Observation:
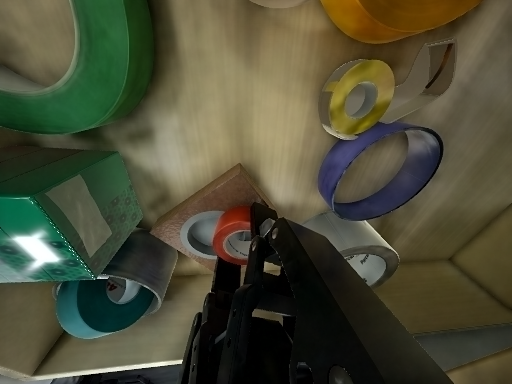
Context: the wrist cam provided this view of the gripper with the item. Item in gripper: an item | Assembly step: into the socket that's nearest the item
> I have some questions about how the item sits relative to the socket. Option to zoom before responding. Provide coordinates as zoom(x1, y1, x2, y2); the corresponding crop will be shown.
zoom(150, 130, 340, 320)
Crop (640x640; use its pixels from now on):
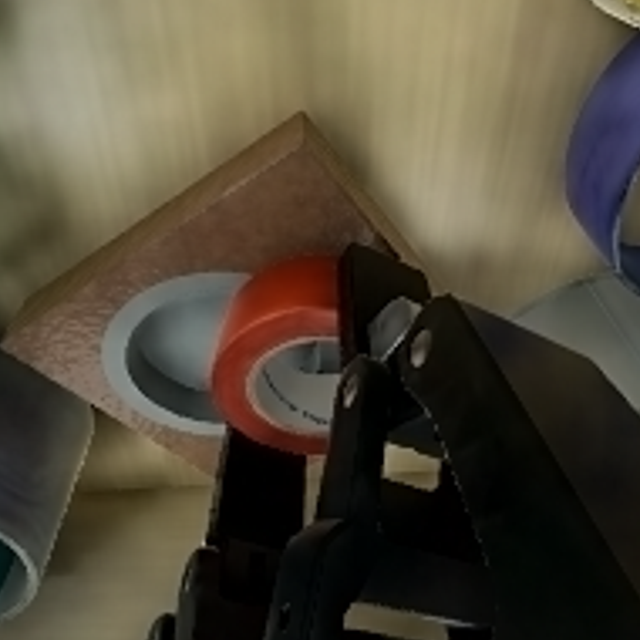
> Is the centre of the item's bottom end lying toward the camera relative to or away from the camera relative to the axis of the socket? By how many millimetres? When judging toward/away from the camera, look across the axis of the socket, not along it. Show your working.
Leading end at [323, 333], socket at [225, 363]
Gap along the axis ≈ 4.8 mm
Pushed straight in, it lands at [322, 320]
Its miss has a component of 42.4 px toward the camera
Scale that way ≈ 2.52 px/mm
Offset = 42.4 / 2.52 = 16.8 mm
So: Toward, 16.8 mm
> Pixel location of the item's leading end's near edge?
[331, 254]
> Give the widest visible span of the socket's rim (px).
194 px
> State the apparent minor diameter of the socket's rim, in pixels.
132 px
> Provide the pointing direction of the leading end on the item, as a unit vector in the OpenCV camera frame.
[-0.03, -0.53, 0.85]
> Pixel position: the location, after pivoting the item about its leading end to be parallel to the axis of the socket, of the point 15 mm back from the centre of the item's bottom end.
[326, 377]
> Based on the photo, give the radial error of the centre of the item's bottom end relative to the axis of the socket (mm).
31.7 mm
